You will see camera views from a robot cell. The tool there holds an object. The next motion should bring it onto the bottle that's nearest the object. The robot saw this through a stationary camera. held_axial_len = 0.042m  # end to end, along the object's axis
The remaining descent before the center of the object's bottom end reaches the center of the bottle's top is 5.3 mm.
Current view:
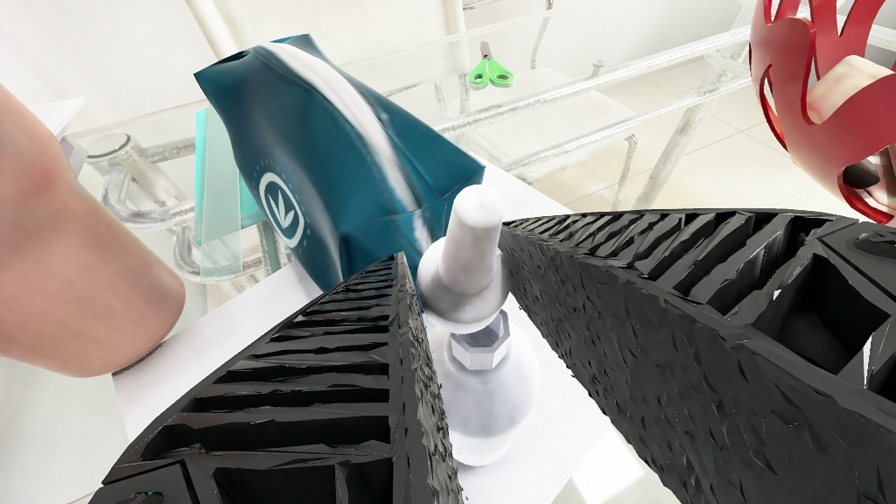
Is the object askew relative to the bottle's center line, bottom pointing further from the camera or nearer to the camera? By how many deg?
further, 16°
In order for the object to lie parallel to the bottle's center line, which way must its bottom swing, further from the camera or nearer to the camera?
nearer
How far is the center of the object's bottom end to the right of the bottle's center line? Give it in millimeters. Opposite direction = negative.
-4
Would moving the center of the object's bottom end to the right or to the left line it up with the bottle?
right
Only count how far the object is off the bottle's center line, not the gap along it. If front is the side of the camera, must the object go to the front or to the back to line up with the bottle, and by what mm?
To the front, 6 mm.
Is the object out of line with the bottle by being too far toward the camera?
No
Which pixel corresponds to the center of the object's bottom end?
(460, 292)
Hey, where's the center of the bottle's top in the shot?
(479, 324)
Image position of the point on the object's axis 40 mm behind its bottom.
(477, 212)
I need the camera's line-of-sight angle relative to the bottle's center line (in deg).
25°
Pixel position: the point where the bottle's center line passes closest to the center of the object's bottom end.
(480, 314)
